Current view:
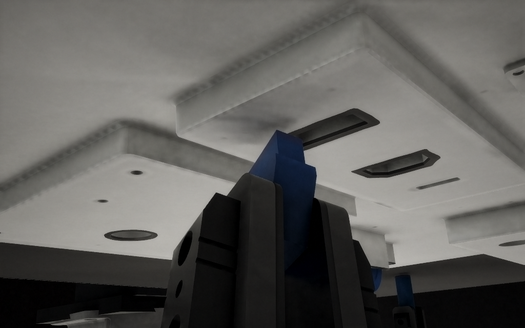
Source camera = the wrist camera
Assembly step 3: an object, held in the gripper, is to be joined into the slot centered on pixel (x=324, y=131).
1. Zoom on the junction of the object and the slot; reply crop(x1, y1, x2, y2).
crop(100, 0, 420, 320)
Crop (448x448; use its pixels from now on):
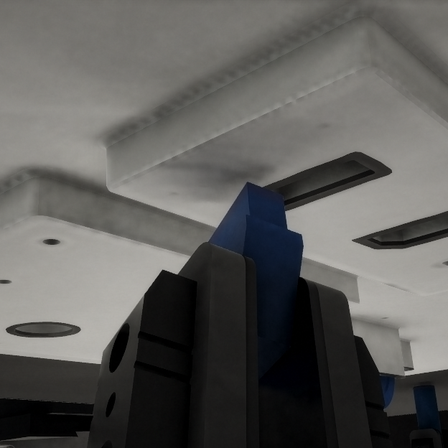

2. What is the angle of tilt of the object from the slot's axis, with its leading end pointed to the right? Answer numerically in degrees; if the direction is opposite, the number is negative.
-1

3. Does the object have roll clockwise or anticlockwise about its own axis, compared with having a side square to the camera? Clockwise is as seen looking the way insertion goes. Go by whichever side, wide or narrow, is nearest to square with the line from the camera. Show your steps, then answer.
Across its leading end, its midline runs from (221, 221) to (256, 233)
Square to the camera, that would run from (219, 228) to (258, 226)
So it's rolled about 29° clockwise
Final answer: clockwise

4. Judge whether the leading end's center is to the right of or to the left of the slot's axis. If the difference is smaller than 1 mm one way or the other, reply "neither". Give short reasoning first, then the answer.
Leading end at (238, 227), slot at (315, 184)
Gap along the axis ≈ 6.6 mm
Pushed straight in, it lands at (236, 190)
Its miss has a component of 78.8 px to the left
Scale that way ≈ 5.96 px/mm
Offset = 78.8 / 5.96 = 13.2 mm
Final answer: left

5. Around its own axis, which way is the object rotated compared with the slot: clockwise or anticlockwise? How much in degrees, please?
anticlockwise, 22°

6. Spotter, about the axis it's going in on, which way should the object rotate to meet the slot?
Clockwise

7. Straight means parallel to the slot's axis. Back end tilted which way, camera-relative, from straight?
Toward the camera.

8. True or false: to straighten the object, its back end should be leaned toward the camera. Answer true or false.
false
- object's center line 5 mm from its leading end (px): (240, 248)
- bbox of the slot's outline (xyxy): [255, 159, 377, 206]
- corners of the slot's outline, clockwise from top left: (255, 196), (353, 159), (377, 172), (281, 206)
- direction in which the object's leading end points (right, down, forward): [-0.02, -0.68, 0.73]
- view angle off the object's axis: 43°
